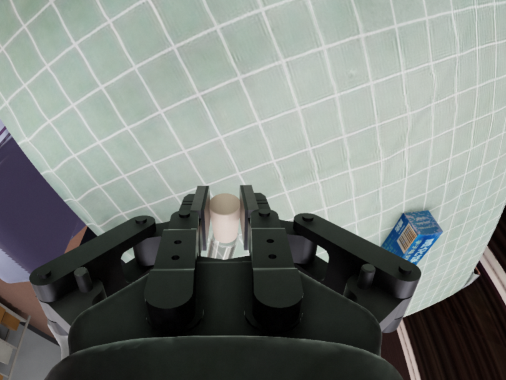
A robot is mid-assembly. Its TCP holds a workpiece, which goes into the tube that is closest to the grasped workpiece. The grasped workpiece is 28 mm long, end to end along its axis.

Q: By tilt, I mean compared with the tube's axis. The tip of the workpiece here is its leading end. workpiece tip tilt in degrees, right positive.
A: 10
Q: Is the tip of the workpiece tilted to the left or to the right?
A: The tip is tilted to the right.
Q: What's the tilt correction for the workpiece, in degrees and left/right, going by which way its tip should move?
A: 10° left
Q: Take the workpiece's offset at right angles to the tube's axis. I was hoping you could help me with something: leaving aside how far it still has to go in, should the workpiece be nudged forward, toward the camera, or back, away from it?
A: back
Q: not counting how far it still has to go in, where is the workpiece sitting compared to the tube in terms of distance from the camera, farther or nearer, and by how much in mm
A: nearer, 2 mm
